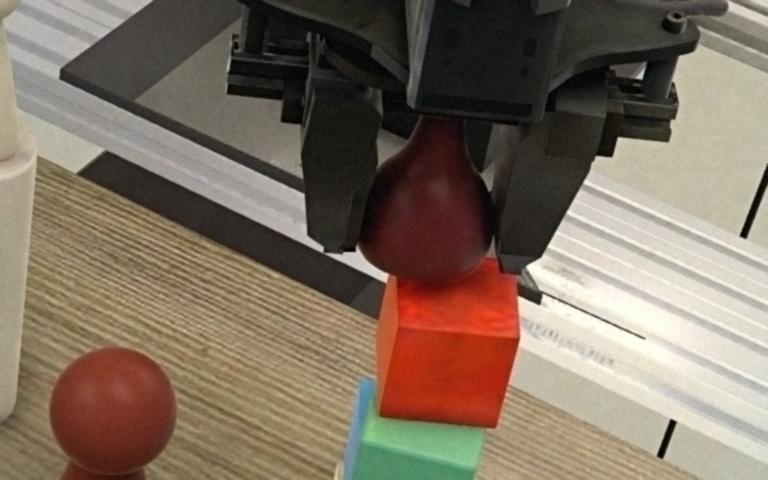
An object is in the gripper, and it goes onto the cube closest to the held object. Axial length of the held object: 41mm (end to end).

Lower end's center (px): (417,255)
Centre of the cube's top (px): (457,289)
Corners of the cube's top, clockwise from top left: (394,242), (516,258), (522,339), (395,323)
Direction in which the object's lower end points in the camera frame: [-0.16, 0.89, 0.43]
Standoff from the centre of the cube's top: 4.6 mm
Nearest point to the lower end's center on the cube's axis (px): (460,275)
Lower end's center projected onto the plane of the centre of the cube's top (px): (414,270)
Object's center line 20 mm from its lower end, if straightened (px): (432,188)
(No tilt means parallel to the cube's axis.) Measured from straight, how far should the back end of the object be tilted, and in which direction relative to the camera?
12°, toward the camera
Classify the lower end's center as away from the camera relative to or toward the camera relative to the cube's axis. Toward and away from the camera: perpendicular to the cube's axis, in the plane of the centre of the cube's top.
Away
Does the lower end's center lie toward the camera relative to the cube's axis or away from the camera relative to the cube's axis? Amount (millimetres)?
3.7 mm away
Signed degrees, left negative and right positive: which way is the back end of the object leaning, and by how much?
-2°
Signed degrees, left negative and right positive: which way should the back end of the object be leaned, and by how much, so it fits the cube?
+2°
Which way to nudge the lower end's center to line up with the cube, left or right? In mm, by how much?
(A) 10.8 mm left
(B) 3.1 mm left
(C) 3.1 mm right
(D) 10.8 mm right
D
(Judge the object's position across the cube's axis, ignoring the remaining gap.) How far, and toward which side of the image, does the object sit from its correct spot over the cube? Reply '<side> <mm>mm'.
left 10.8mm
